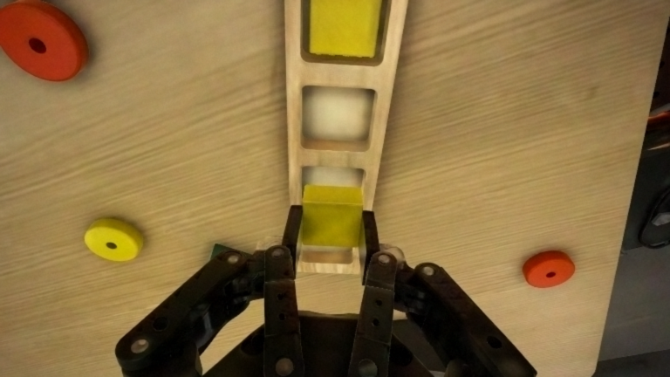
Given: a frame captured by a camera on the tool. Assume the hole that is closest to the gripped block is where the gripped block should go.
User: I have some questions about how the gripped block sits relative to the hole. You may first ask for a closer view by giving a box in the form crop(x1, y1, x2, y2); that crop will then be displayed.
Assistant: crop(240, 100, 390, 250)
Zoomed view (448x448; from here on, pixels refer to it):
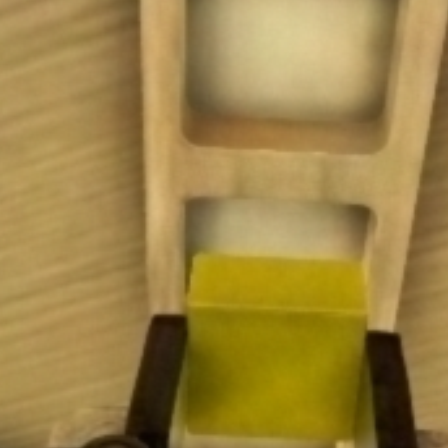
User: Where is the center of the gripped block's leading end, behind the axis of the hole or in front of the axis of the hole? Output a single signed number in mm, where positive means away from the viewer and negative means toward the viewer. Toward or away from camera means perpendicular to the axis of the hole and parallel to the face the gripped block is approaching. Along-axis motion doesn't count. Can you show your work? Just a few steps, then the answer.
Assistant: Leading end at (275, 321), hole at (274, 276)
Gap along the axis ≈ 19.5 mm
Pushed straight in, it lands at (275, 257)
Its miss has a component of 19.2 px toward the viewer
Scale that way ≈ 3.69 px/mm
Offset = 19.2 / 3.69 = 5.2 mm
=> -5.2
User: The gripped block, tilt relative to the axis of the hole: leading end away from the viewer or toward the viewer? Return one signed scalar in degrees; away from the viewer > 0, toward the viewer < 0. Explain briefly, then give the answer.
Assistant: If it were straight, the gripped block would be seen about 43° from end-on
It's seen about 38° from end-on
Its tail end leans 43 - 38 = 5° toward the viewer, so its leading end points away from the viewer
=> 5
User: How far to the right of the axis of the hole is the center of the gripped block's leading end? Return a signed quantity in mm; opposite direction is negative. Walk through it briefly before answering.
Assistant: Leading end at (275, 321), hole at (274, 276)
Gap along the axis ≈ 19.5 mm
Pushed straight in, it lands at (275, 257)
Its miss has a component of 0.7 px to the right
Scale that way ≈ 4.8 px/mm
Offset = 0.7 / 4.8 = 0.1 mm
=> 0.1
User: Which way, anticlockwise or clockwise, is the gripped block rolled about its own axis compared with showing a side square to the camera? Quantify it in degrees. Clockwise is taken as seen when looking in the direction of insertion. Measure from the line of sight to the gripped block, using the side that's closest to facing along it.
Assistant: Clockwise, 1 deg
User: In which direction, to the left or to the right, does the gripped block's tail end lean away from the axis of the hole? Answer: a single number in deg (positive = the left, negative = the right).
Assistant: 1
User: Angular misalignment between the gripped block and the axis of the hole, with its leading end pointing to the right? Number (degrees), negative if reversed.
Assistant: 1
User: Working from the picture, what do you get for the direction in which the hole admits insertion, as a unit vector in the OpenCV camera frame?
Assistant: [-0.01, -0.64, 0.77]
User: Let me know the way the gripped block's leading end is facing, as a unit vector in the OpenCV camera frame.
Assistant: [0.01, -0.57, 0.82]
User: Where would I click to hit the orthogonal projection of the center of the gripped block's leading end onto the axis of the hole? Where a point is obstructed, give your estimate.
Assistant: (274, 341)
